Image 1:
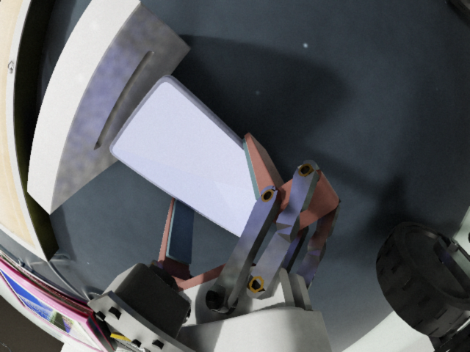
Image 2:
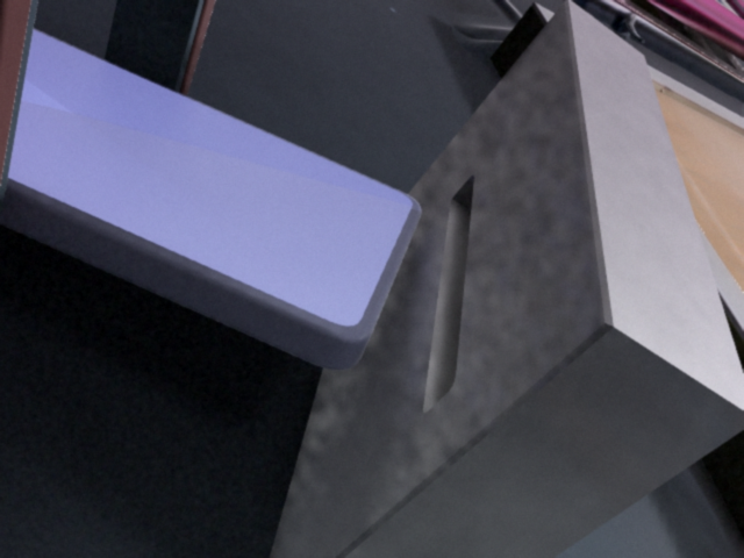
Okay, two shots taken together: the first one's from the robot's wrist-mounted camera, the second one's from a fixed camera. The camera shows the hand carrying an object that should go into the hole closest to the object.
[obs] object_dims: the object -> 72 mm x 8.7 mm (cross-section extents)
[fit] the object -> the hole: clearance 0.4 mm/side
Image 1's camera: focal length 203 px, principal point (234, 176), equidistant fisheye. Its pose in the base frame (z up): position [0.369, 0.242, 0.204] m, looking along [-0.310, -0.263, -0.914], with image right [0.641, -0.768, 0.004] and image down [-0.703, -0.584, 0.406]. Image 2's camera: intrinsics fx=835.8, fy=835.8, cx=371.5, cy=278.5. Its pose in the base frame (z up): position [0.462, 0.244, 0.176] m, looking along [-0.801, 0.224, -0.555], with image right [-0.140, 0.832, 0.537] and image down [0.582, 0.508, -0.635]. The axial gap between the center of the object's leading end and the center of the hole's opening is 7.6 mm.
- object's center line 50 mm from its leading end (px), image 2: (179, 181)
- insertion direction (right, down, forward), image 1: [-0.77, -0.58, -0.26]
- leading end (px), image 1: (132, 113)
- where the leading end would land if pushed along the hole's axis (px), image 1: (124, 107)
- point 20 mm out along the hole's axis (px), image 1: (142, 121)
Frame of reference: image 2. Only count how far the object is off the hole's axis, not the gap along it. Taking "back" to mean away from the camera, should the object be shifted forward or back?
forward
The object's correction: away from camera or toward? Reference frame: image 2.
Toward the camera.
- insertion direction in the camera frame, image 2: [0.83, 0.51, 0.22]
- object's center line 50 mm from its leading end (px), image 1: (187, 157)
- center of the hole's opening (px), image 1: (119, 103)
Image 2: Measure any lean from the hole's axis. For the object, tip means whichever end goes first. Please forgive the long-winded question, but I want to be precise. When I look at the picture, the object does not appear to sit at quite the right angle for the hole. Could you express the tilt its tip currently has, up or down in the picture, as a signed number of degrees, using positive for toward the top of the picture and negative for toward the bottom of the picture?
+8°
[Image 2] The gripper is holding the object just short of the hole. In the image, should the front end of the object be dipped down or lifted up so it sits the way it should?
down
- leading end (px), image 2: (395, 276)
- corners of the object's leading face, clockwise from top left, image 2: (426, 203), (369, 341), (352, 377), (413, 232)
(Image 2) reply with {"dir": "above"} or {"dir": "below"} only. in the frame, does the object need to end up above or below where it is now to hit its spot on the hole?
{"dir": "above"}
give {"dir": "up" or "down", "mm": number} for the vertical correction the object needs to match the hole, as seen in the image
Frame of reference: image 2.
{"dir": "up", "mm": 6.6}
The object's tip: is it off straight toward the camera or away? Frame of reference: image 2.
Toward, by 13°.
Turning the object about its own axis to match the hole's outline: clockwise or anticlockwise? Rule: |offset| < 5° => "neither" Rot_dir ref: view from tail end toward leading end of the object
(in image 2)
clockwise
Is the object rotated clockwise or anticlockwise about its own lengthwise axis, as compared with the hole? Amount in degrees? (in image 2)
anticlockwise, 7°
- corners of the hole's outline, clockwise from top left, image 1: (148, 50), (154, 52), (100, 146), (92, 151)
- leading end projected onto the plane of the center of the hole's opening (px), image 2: (424, 295)
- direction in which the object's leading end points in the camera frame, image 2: [0.91, 0.41, -0.01]
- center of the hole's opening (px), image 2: (452, 275)
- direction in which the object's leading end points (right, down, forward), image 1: [-0.66, -0.55, -0.51]
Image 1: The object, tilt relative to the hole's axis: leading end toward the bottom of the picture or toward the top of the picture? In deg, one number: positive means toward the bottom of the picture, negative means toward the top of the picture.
-1
